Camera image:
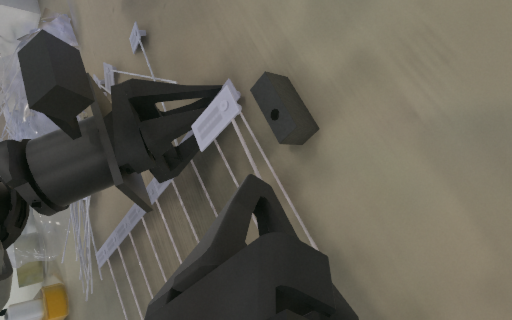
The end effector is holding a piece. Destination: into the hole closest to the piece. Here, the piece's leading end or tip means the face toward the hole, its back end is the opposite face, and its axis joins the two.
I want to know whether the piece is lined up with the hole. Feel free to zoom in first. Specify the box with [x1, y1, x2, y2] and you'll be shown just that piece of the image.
[190, 70, 290, 170]
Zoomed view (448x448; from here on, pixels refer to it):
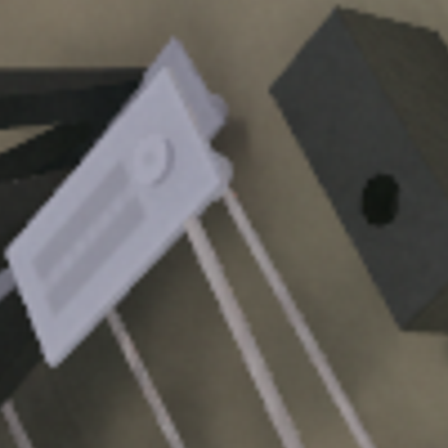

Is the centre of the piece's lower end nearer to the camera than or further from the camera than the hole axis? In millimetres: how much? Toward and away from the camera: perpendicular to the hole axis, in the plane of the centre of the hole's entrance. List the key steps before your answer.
Leading end at (215, 177), hole at (380, 200)
Gap along the axis ≈ 33.2 mm
Pushed straight in, it lands at (381, 198)
Its miss has a component of 0.5 px nearer to the camera
Scale that way ≈ 4.96 px/mm
Offset = 0.5 / 4.96 = 0.1 mm
So: nearer, 0.1 mm

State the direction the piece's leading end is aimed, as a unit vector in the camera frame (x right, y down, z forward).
[0.67, 0.09, 0.73]

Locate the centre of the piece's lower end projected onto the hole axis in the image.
(214, 179)

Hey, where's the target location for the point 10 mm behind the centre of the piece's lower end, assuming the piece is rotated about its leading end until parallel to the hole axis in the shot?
(158, 169)
